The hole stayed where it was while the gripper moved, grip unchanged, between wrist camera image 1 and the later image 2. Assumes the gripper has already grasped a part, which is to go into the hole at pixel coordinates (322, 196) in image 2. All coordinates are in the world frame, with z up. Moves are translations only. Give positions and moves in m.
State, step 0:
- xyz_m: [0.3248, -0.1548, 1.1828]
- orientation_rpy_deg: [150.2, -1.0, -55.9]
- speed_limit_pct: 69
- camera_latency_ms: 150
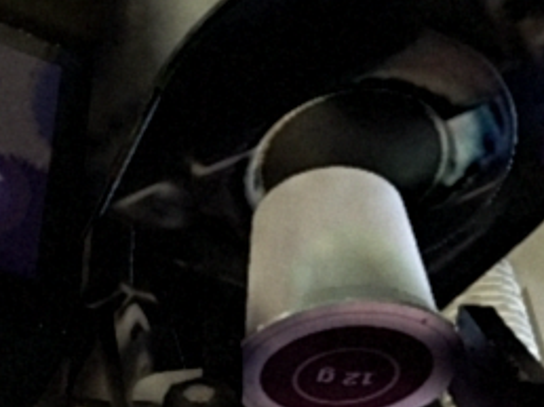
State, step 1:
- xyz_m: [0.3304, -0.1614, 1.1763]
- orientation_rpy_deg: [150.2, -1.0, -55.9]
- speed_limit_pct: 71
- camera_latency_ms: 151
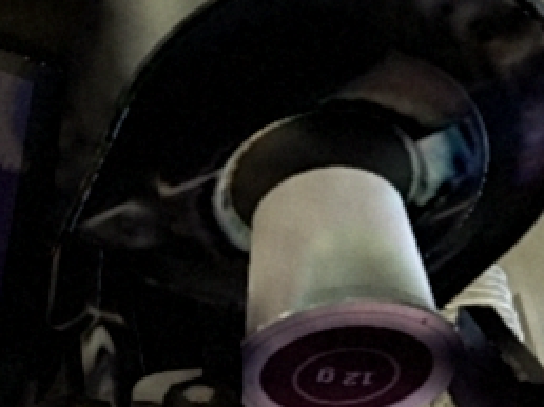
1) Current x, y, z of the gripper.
[0.3304, -0.1614, 1.1763]
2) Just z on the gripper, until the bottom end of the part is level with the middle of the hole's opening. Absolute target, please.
[0.3304, -0.1614, 1.1619]
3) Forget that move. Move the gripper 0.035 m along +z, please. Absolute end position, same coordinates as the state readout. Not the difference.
[0.3304, -0.1614, 1.2113]
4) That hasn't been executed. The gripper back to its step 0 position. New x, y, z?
[0.3248, -0.1548, 1.1828]
